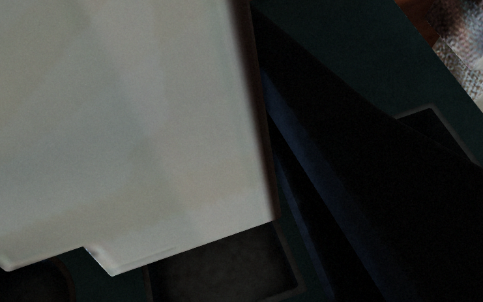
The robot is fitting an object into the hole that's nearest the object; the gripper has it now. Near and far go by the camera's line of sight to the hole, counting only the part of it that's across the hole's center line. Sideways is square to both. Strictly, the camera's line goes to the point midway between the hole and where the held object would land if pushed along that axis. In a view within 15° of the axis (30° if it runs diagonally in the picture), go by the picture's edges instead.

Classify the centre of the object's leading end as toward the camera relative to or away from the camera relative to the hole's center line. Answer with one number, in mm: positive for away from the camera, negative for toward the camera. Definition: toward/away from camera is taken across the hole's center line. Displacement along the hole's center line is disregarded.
+1.9
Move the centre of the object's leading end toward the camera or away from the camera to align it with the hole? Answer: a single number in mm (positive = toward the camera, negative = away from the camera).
+1.9
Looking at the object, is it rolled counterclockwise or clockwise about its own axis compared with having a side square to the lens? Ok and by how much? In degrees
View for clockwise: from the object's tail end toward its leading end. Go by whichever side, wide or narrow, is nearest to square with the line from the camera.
clockwise, 7.5°
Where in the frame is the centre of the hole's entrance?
(210, 245)
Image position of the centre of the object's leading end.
(178, 177)
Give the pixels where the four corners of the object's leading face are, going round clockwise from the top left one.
(90, 139), (232, 94), (282, 221), (112, 279)
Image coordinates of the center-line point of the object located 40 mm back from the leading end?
(111, 30)
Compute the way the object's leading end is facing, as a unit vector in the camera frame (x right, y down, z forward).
[0.14, 0.57, 0.81]
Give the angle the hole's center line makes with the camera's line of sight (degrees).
26.5°
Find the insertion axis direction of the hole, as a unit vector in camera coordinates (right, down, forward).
[0.14, 0.57, 0.81]
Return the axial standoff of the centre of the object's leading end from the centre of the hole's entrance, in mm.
30.3 mm
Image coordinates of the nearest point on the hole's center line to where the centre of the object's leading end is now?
(182, 183)
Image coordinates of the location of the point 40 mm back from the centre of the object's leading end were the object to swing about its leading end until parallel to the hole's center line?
(111, 31)
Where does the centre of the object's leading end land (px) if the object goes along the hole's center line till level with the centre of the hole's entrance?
(206, 239)
